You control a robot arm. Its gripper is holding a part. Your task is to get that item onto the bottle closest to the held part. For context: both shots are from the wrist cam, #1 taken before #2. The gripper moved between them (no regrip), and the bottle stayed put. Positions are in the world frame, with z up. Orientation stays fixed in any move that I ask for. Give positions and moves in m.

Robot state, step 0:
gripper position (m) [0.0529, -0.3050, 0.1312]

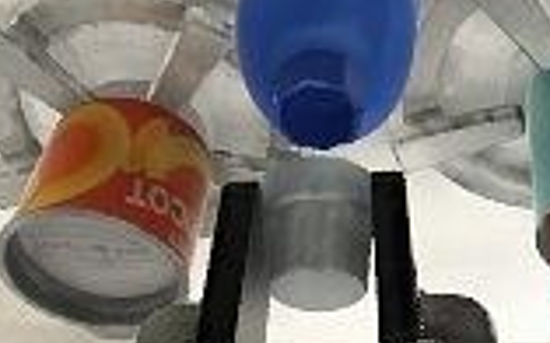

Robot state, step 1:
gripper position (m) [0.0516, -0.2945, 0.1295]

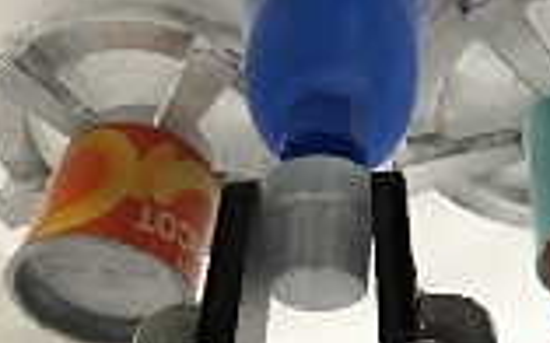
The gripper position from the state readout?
[0.0516, -0.2945, 0.1295]
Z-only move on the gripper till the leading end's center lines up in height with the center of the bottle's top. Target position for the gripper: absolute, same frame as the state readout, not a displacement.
[0.0516, -0.2945, 0.1204]
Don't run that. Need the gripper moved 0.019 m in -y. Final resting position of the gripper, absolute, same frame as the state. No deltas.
[0.0516, -0.3135, 0.1295]
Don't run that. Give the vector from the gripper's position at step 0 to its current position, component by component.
[-0.0013, 0.0105, -0.0017]
